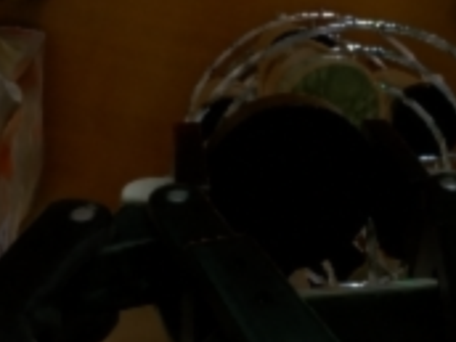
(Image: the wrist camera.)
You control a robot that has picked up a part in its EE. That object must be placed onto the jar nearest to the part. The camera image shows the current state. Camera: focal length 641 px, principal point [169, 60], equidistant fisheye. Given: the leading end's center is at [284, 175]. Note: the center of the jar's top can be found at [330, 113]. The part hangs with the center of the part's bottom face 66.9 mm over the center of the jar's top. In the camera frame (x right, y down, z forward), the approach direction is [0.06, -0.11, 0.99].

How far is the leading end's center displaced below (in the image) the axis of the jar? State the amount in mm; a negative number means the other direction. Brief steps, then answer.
Leading end at [284, 175], jar at [330, 113]
Gap along the axis ≈ 66.9 mm
Pushed straight on, it lands at [262, 122]
Its miss has a component of 8.9 px down in the image
Scale that way ≈ 2.68 px/mm
Offset = 8.9 / 2.68 = 3.3 mm
Answer: 3.3
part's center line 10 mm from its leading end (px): [290, 189]
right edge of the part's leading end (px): [365, 172]
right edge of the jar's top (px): [379, 113]
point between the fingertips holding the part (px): [279, 155]
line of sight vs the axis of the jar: 16°
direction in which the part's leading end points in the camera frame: [0.00, -0.19, 0.98]
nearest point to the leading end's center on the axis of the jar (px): [377, 162]
